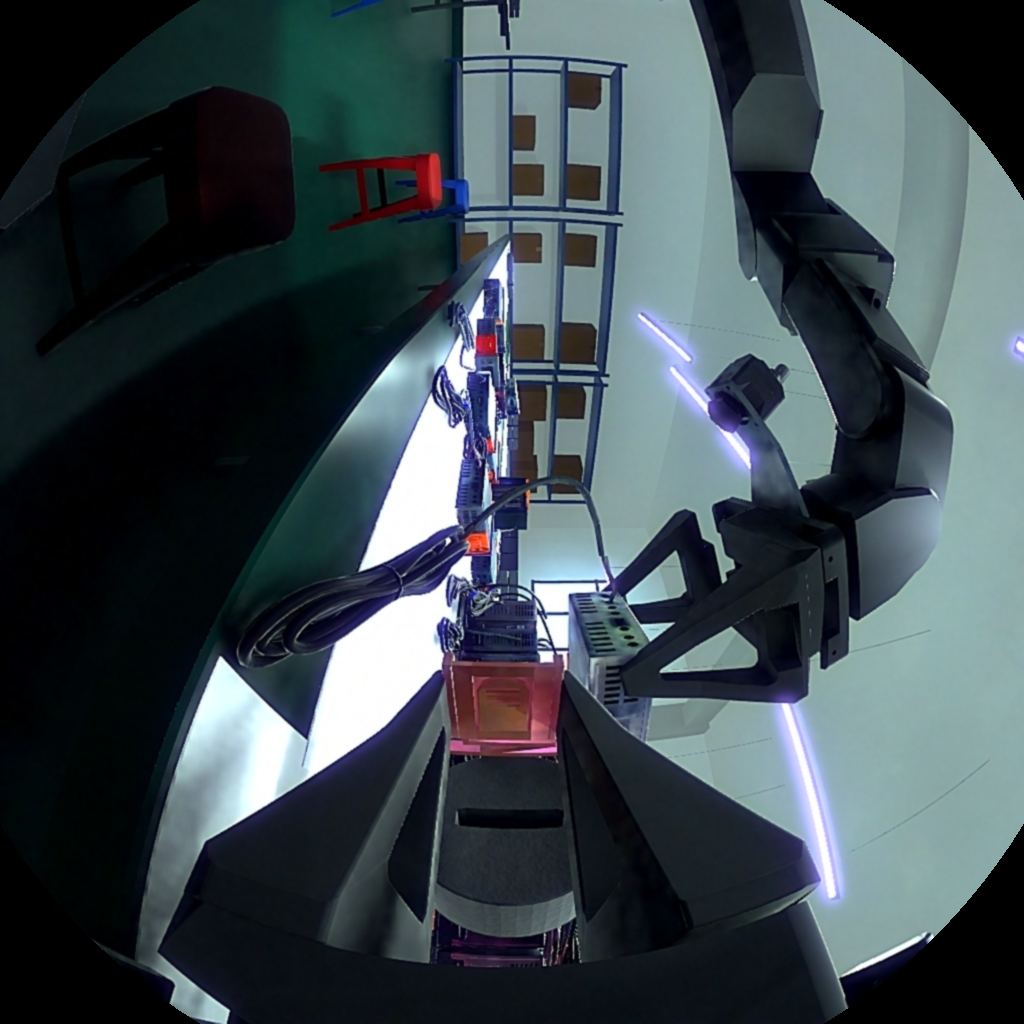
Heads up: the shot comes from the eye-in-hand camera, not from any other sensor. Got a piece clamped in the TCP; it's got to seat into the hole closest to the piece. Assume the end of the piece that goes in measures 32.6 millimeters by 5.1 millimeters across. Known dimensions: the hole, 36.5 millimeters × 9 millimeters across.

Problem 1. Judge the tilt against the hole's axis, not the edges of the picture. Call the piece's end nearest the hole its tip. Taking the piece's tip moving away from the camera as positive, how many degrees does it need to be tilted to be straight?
-11°

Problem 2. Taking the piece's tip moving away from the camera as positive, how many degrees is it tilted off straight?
11°

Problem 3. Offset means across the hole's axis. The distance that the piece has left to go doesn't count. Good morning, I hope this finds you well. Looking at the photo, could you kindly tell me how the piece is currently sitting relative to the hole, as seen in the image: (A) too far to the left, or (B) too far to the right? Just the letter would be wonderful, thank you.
A

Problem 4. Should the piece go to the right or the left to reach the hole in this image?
The right

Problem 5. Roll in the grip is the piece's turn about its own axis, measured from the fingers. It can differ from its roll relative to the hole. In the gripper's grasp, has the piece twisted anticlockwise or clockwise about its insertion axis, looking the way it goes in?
Clockwise

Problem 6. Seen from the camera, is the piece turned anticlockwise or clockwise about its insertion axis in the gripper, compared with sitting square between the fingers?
Clockwise

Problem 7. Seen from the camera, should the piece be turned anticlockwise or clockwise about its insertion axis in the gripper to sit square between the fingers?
Anticlockwise
